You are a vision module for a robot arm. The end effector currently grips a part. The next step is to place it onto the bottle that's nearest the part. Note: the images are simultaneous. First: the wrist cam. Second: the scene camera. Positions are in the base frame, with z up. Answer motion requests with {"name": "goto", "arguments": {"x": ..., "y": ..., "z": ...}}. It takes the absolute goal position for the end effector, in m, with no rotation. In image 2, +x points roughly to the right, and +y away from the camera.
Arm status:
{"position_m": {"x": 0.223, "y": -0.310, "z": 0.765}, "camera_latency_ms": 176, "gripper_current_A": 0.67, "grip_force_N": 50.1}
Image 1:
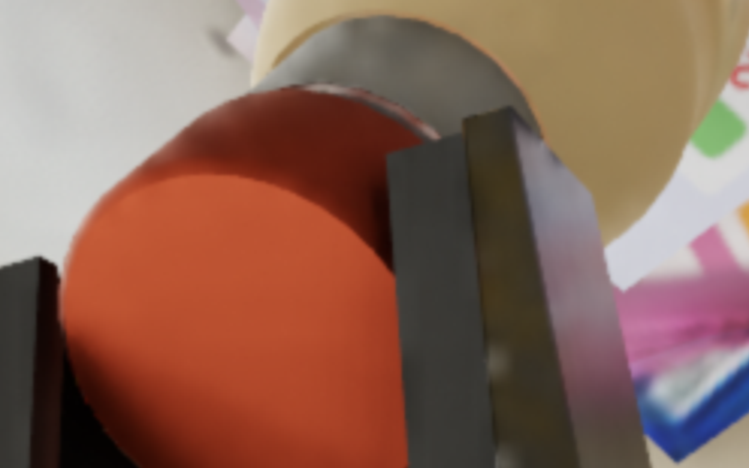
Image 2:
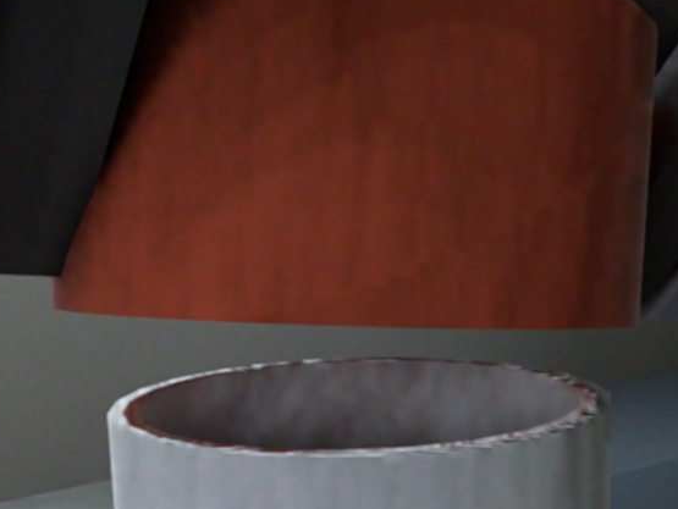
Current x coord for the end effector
0.223 m
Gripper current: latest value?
0.67 A
